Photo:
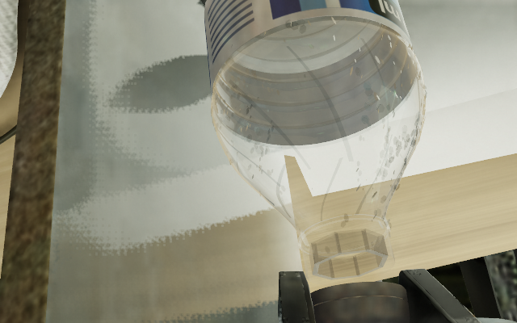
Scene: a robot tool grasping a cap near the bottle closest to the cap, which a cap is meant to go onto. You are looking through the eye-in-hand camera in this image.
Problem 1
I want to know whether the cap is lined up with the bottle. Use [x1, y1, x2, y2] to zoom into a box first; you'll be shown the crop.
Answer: [290, 173, 440, 323]
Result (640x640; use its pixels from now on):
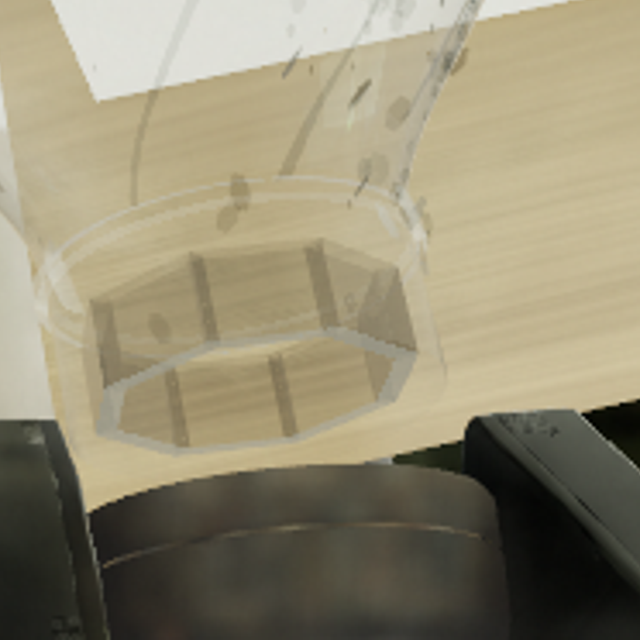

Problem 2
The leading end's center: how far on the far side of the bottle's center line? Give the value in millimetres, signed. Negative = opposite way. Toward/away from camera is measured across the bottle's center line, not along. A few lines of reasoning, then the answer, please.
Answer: Leading end at (278, 516), bottle at (254, 395)
Gap along the axis ≈ 7.5 mm
Pushed straight on, it lands at (254, 404)
Its miss has a component of 8.5 px away from the camera
Scale that way ≈ 5.48 px/mm
Offset = 8.5 / 5.48 = 1.6 mm
Answer: 1.6

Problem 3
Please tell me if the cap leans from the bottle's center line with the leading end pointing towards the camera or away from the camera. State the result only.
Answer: Towards

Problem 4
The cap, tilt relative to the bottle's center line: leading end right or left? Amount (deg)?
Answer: Right, 4°

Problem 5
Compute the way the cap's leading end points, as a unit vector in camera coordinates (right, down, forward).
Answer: [-0.06, -0.90, 0.43]
